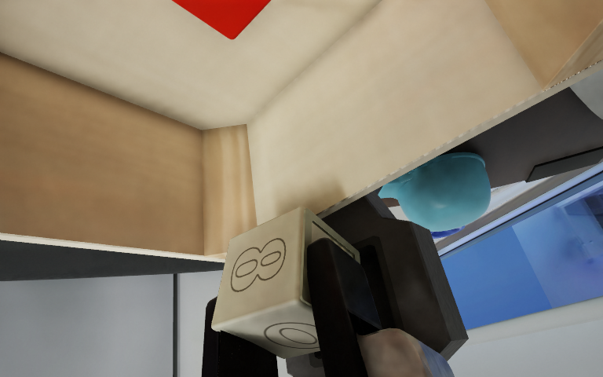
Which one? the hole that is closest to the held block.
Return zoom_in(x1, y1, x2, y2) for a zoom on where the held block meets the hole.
zoom_in(200, 117, 460, 377)
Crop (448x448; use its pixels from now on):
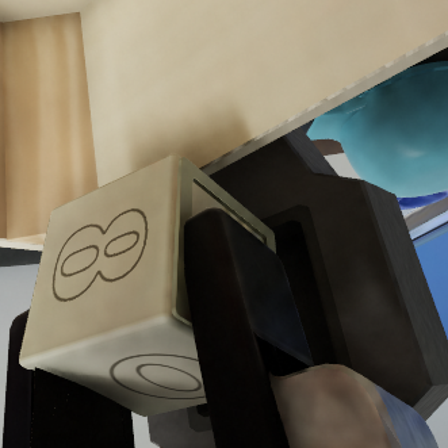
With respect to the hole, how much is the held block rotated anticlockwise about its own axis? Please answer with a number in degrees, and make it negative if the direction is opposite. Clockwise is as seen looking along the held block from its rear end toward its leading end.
1
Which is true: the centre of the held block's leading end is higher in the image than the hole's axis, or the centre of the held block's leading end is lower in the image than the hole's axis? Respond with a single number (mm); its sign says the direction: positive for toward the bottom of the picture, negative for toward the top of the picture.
1.1
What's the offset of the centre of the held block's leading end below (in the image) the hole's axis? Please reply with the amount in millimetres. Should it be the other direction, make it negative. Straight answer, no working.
1.1
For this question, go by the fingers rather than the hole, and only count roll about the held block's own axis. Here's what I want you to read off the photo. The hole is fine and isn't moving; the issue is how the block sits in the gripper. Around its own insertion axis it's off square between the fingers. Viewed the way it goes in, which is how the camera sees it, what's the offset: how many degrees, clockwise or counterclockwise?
10 degrees clockwise
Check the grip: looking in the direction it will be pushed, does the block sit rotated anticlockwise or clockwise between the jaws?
It sits rotated clockwise between the jaws.
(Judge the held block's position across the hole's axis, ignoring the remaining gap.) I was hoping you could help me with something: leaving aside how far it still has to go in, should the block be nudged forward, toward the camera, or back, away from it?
back
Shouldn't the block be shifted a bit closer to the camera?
No
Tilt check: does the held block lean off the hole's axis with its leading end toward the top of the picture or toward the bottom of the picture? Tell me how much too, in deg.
19 degrees down
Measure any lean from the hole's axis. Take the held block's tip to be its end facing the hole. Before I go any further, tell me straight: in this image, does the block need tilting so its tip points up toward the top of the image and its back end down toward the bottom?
Yes
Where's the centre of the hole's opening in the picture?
(248, 319)
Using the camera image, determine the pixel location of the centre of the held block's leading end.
(210, 322)
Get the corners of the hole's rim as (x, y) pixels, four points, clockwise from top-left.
(173, 266), (299, 217), (345, 387), (198, 418)
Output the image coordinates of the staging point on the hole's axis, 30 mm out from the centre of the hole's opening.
(147, 313)
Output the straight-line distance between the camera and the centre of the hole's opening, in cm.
12.9 cm
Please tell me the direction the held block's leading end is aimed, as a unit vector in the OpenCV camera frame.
[0.60, 0.56, 0.57]
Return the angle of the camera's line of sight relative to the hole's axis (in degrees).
34
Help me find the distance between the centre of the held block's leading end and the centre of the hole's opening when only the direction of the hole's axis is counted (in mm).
15.3
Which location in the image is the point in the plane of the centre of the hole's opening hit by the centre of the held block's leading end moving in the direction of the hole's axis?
(256, 324)
